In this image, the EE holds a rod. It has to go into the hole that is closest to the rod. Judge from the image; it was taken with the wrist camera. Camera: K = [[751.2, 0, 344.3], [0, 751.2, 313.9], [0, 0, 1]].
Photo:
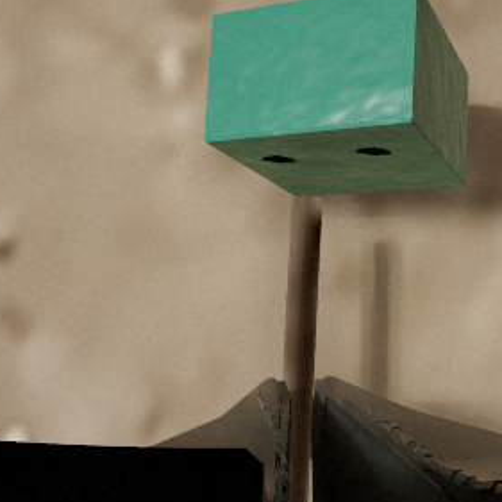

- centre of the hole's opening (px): (277, 159)
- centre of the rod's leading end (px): (308, 197)
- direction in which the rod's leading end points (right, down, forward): [0.05, -0.99, 0.10]
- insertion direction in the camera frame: [0.05, -0.99, 0.11]
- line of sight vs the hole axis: 72.5 degrees
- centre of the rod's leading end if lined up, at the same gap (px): (275, 194)
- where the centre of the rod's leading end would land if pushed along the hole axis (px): (310, 162)
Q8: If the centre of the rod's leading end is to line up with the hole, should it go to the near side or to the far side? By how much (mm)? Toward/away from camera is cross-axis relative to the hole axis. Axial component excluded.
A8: near side, 0.3 mm
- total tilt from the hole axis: 0.7 degrees
